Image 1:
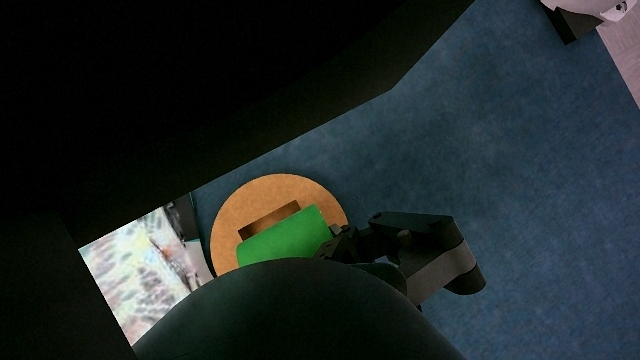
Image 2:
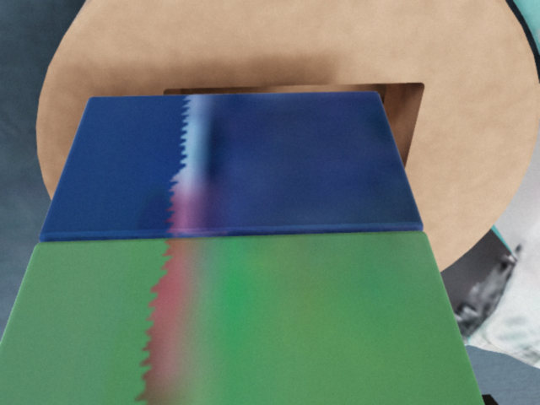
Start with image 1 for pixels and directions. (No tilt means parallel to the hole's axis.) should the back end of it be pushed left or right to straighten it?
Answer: right
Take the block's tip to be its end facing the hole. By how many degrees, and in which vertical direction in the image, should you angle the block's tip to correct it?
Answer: 5° up
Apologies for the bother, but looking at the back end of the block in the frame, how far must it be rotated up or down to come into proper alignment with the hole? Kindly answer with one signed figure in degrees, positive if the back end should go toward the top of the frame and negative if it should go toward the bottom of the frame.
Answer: -5°
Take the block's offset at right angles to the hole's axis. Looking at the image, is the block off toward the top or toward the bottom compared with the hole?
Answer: It's off toward the bottom of the image.
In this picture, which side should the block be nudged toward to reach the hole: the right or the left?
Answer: It should be nudged toward the left.
